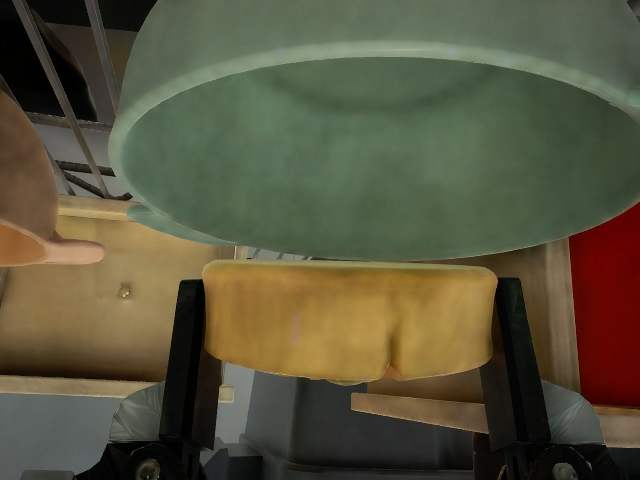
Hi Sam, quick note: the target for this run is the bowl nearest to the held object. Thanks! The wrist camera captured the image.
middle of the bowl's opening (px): (371, 200)
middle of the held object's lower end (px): (348, 263)
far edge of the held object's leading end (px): (350, 260)
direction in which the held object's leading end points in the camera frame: [0.03, -1.00, 0.02]
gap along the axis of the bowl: 12.2 mm
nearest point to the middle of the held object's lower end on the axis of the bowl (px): (370, 250)
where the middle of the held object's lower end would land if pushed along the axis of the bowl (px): (349, 218)
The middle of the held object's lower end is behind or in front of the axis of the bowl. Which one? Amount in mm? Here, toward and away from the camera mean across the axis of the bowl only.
behind, 13.8 mm
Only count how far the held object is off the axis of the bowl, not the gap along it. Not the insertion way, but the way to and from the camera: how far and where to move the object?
13.8 mm closer to the camera
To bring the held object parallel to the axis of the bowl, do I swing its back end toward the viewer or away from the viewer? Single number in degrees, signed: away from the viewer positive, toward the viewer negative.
-14
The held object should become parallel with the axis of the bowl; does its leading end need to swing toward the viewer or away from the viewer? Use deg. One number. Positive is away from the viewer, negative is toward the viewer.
14
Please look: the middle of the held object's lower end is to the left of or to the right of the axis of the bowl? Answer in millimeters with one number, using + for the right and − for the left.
-5.3
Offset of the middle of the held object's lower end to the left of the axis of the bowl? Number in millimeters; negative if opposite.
5.3
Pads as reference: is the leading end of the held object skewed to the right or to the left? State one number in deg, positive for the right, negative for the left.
2
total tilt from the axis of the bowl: 14°
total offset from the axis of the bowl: 14.8 mm
